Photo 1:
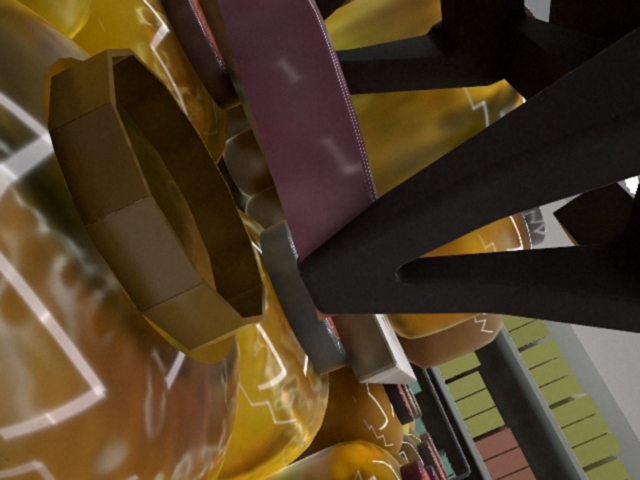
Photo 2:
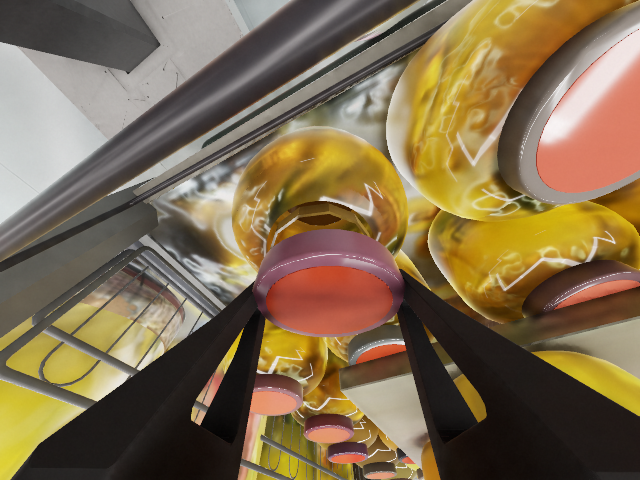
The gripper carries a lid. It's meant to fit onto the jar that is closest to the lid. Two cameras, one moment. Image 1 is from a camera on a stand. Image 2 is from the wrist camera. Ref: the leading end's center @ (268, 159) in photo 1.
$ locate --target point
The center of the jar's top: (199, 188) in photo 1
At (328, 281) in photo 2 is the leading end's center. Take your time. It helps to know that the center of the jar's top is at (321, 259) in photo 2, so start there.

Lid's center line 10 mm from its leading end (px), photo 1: (312, 146)
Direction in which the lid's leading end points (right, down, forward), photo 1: [-0.95, 0.30, -0.04]
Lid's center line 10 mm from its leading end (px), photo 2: (328, 298)
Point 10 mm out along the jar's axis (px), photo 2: (322, 270)
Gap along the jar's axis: 15.2 mm
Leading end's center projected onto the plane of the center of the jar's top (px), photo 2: (326, 263)
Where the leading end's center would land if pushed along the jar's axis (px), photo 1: (205, 190)

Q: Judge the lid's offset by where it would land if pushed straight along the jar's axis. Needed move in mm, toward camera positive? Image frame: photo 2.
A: 3.3 mm

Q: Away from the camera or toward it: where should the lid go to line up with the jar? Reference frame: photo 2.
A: Toward it

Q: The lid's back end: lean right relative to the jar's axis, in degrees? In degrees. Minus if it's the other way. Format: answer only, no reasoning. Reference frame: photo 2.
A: -1.2

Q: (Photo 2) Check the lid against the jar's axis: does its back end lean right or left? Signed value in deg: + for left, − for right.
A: 1.2

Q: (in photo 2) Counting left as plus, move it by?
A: 3.0 mm

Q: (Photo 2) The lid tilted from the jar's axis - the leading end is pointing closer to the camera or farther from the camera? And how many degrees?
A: 9.5 deg closer

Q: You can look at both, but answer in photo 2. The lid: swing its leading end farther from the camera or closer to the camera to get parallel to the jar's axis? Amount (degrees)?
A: 9.5 deg farther

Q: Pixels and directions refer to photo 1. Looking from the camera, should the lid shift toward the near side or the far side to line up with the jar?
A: Near side

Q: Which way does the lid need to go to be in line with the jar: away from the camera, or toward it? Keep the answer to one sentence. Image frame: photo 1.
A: It needs to go toward the camera.
